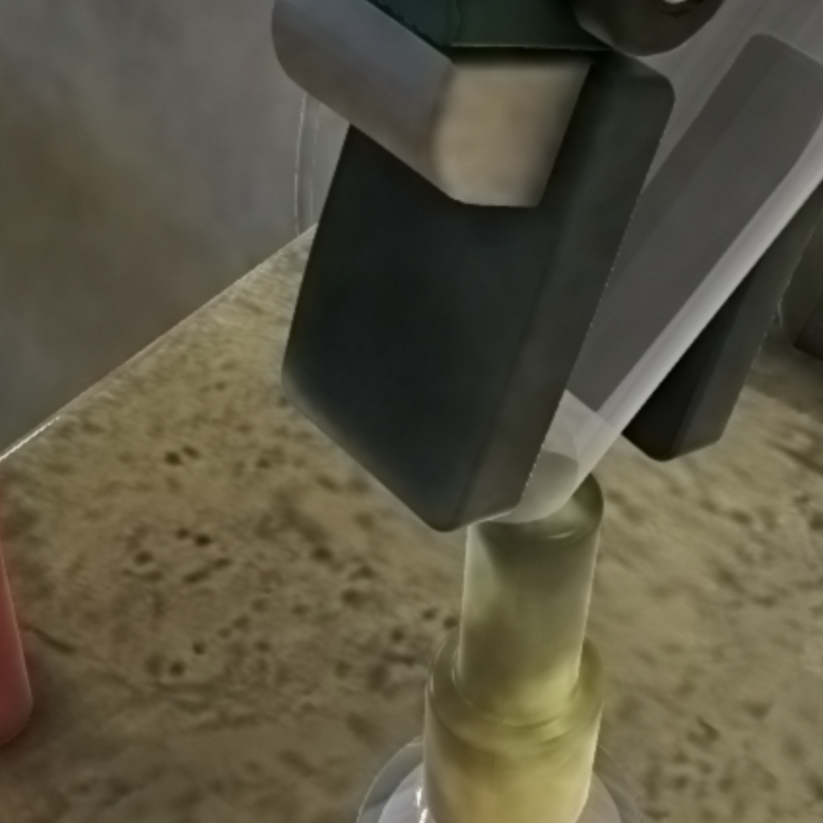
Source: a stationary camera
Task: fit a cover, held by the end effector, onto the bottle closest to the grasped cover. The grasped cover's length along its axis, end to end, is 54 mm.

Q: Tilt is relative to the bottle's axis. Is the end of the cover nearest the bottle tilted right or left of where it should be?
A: left
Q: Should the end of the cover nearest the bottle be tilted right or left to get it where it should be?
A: right
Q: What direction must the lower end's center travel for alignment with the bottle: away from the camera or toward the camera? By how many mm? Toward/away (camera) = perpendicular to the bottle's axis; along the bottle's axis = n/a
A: Away, 0.8 mm
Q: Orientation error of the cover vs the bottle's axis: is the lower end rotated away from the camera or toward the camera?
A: Toward
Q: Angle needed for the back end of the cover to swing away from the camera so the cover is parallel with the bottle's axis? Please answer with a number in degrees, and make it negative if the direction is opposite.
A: -5
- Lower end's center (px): (469, 424)
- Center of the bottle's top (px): (538, 494)
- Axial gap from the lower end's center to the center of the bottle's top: 9.2 mm
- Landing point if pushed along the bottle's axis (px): (466, 496)
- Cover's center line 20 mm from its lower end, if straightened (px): (476, 242)
